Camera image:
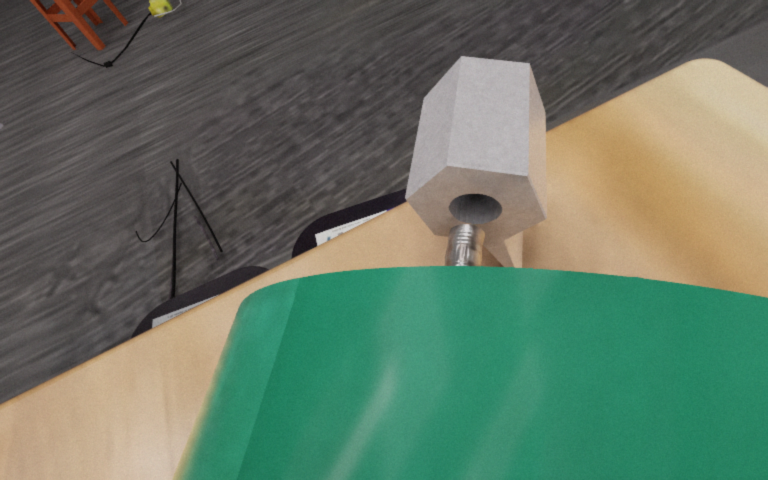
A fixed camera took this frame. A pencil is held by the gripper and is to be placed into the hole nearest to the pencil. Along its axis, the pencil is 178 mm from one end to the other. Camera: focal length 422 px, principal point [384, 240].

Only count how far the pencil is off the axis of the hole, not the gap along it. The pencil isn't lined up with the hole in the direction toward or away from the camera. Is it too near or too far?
Too near
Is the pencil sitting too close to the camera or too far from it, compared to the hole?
Too close
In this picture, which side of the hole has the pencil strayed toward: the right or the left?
It has strayed toward the left.
